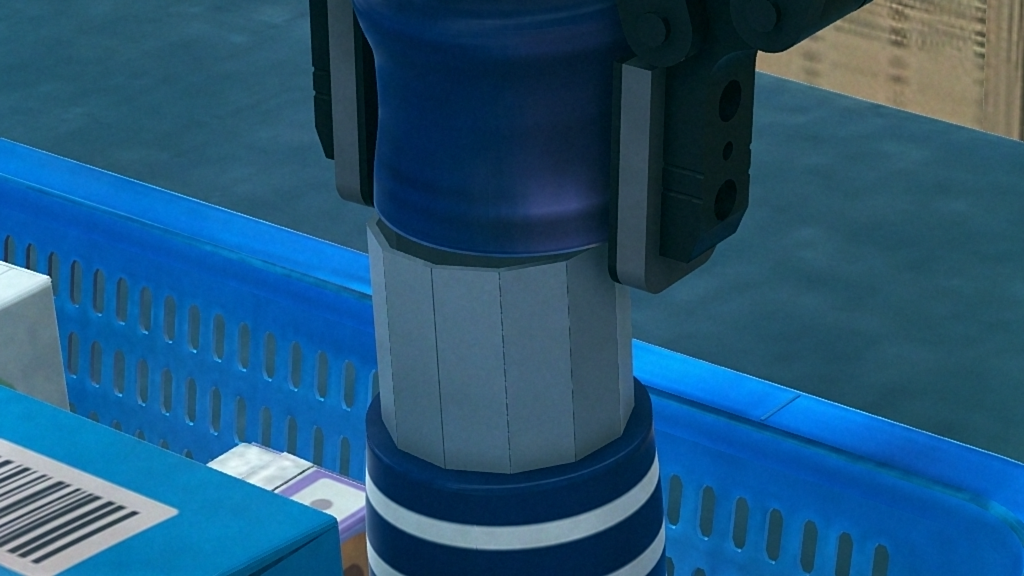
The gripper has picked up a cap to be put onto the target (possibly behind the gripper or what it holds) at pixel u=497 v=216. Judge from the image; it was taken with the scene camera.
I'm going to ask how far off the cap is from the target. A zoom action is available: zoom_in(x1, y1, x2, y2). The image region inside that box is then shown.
zoom_in(230, 0, 760, 530)
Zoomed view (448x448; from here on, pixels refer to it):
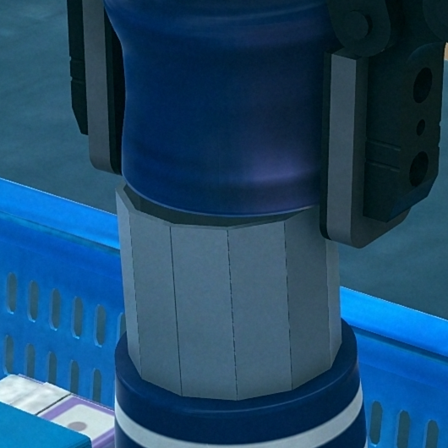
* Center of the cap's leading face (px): [247, 162]
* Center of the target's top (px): [226, 182]
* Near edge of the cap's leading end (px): [250, 216]
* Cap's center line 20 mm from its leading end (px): [243, 62]
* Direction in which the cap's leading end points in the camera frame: [0.04, 0.90, 0.44]
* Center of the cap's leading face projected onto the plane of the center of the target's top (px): [247, 172]
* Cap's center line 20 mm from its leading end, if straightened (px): [241, 62]
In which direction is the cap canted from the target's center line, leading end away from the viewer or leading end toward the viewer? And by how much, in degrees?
1 degree away
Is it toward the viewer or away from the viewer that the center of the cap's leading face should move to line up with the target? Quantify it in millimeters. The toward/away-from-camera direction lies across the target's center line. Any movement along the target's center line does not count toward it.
4.2 mm toward
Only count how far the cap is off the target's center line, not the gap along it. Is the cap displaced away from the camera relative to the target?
Yes
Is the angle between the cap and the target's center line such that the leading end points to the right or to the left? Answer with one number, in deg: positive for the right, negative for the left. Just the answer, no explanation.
-1
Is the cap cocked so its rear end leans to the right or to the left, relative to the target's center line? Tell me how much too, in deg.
1 degree right
